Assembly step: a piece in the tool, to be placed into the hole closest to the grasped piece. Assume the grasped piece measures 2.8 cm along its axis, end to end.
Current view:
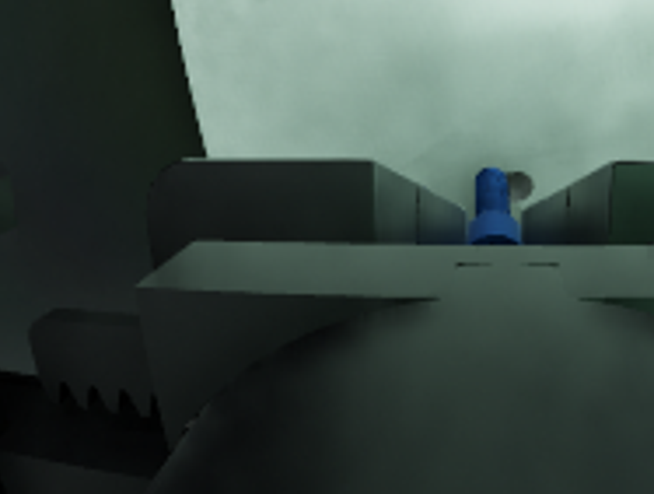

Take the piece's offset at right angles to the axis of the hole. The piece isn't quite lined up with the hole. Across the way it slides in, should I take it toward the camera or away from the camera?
away
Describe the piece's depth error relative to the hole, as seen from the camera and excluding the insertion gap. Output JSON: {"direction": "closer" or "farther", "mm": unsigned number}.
{"direction": "closer", "mm": 3.3}
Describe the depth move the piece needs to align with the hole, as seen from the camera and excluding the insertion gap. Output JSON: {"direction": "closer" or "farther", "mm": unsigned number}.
{"direction": "farther", "mm": 3.3}
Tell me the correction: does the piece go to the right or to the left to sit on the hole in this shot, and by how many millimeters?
To the right, 5.6 millimeters
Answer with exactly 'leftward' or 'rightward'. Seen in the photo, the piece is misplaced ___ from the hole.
leftward
